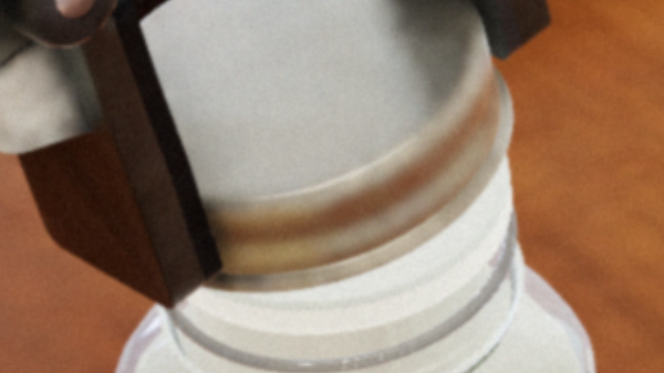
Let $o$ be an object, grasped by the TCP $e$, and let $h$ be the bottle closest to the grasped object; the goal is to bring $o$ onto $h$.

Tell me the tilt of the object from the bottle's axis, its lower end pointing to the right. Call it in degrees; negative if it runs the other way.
7
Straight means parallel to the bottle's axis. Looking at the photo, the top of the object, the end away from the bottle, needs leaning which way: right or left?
right
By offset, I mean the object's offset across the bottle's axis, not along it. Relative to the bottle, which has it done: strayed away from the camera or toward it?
toward
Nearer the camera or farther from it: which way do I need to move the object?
Farther from it.
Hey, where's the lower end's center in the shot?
(310, 155)
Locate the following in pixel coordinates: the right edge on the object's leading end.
(513, 106)
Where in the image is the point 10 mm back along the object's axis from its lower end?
(288, 83)
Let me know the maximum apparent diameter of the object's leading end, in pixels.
417
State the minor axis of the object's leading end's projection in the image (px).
254
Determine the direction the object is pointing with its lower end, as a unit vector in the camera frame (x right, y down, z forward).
[0.18, 0.74, 0.65]
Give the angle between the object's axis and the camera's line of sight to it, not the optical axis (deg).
52
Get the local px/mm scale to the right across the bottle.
9.3
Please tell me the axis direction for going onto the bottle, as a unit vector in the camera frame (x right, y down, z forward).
[0.06, 0.76, 0.65]
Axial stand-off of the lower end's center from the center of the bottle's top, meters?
0.0050 m
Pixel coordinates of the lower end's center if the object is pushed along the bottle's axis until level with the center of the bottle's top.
(315, 191)
